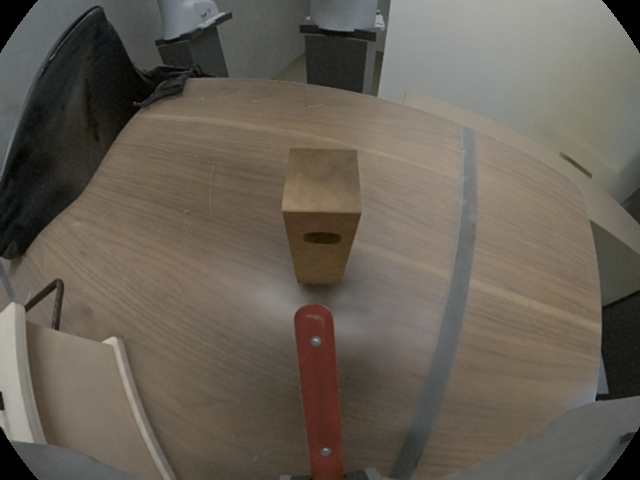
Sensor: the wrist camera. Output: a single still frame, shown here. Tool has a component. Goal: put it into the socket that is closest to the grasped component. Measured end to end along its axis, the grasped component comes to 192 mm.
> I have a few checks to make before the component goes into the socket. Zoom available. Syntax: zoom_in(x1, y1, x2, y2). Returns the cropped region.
zoom_in(240, 170, 490, 420)
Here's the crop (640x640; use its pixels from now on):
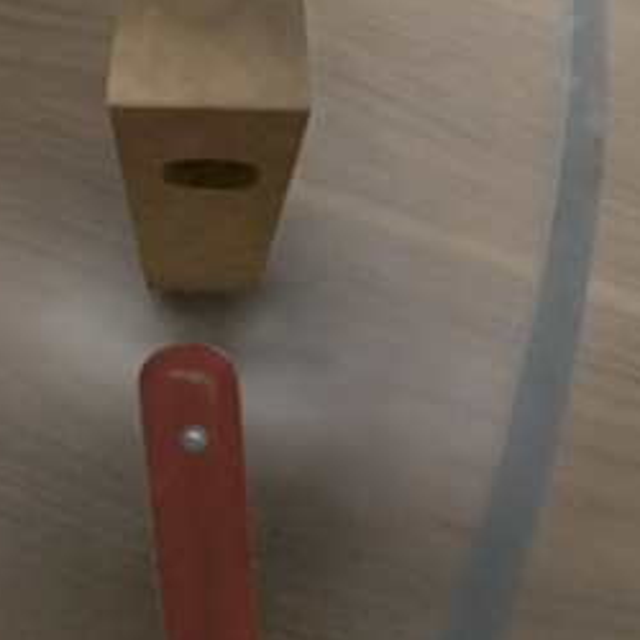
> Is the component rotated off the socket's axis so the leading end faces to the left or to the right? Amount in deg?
left, 5.9°
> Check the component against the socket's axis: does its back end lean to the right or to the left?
right
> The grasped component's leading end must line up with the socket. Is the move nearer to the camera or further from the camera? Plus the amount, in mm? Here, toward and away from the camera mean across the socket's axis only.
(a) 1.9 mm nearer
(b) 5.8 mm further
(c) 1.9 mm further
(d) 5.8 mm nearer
d
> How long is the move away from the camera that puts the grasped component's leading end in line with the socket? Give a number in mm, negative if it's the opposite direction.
-5.8
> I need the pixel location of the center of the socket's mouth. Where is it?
[210, 174]
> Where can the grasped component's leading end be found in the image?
[185, 344]
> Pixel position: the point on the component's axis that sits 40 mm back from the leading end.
[204, 574]
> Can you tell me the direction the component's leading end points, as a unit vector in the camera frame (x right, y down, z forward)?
[-0.08, -0.90, 0.43]
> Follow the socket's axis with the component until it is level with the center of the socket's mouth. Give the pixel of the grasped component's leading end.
[190, 188]
